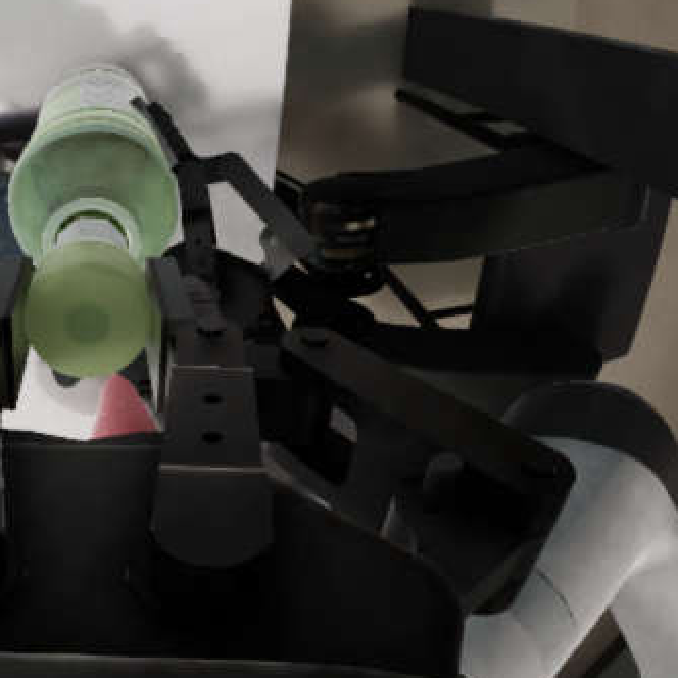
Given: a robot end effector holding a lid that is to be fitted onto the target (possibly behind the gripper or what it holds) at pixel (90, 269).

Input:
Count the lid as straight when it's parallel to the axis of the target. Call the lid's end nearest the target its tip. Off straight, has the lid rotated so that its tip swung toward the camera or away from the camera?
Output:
Away from the camera

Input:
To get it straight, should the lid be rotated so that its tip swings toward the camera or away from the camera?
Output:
Toward the camera

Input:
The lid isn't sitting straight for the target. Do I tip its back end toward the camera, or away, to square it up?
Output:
Away

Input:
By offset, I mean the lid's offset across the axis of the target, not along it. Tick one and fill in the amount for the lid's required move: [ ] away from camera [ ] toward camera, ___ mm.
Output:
Away from camera, 11 mm

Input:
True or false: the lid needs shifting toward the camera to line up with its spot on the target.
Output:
False

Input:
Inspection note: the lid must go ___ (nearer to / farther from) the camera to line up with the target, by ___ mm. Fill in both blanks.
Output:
Farther from, 11 mm
